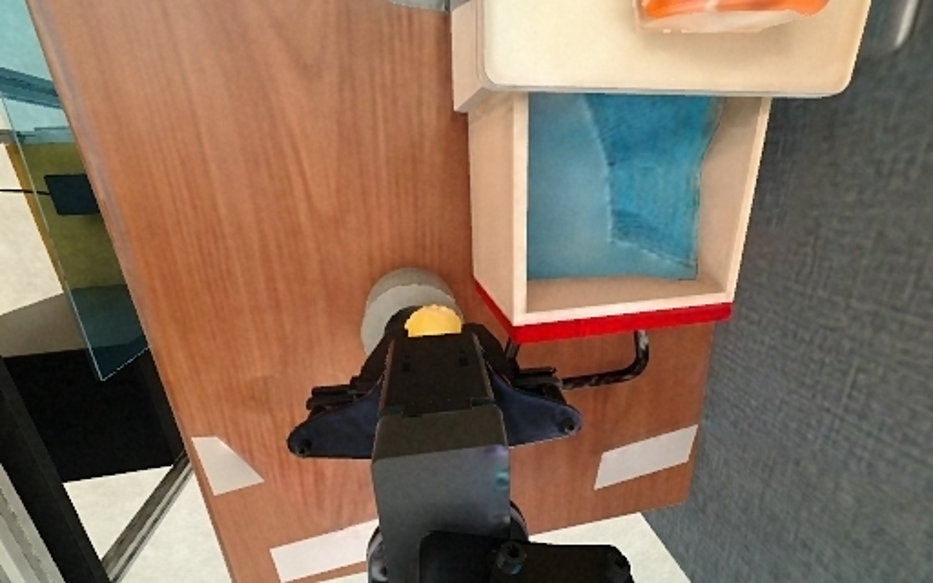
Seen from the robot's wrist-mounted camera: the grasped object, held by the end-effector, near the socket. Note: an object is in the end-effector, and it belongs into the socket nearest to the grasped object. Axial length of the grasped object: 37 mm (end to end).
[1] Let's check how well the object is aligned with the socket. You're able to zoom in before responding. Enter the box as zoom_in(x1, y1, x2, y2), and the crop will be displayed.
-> zoom_in(320, 240, 510, 430)
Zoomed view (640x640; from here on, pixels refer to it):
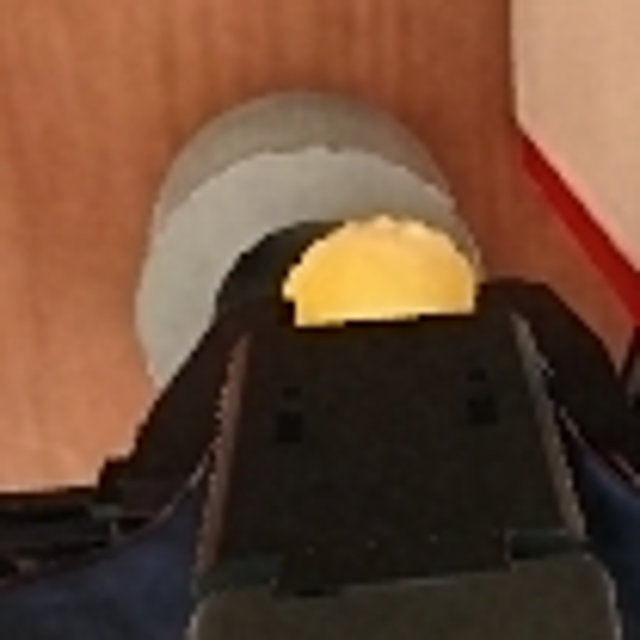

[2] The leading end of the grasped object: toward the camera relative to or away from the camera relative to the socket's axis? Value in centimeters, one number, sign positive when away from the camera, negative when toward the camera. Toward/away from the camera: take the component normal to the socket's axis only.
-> -0.1

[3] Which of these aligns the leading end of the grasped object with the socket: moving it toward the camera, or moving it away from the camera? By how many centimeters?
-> Away, 0.1 cm

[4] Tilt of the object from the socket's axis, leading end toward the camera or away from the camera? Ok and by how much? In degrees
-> Toward, 4 degrees

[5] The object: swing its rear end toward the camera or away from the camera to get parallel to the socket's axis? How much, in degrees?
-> Toward, 4 degrees
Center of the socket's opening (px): [315, 313]
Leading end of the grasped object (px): [379, 300]
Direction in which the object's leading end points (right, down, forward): [-0.12, -0.37, 0.92]
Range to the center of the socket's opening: 20.7 cm
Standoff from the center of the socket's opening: 0.2 cm
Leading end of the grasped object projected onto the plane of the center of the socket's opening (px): [378, 294]
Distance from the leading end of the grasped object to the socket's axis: 1.1 cm
